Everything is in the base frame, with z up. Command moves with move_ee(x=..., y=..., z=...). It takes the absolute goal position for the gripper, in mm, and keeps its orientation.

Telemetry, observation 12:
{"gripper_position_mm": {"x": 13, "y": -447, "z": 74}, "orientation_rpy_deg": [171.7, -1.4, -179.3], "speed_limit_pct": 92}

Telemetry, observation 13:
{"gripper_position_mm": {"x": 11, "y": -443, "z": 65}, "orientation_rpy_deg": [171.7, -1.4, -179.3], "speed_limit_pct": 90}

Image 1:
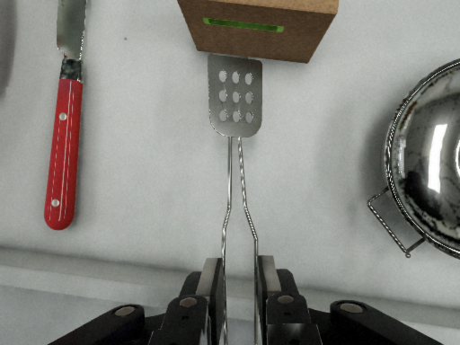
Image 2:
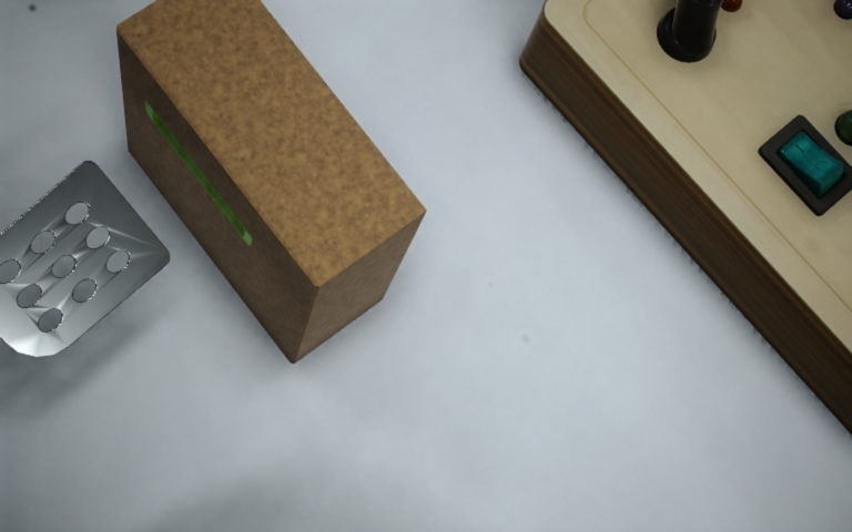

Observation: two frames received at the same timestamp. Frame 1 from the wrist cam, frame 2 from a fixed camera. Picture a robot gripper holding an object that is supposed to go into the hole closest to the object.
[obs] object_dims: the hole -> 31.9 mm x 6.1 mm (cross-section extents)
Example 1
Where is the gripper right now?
{"x": 11, "y": -443, "z": 65}
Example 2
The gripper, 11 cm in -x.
move_ee(x=-99, y=-443, z=65)
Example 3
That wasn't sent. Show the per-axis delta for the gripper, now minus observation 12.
{"x": -2, "y": 4, "z": -9}
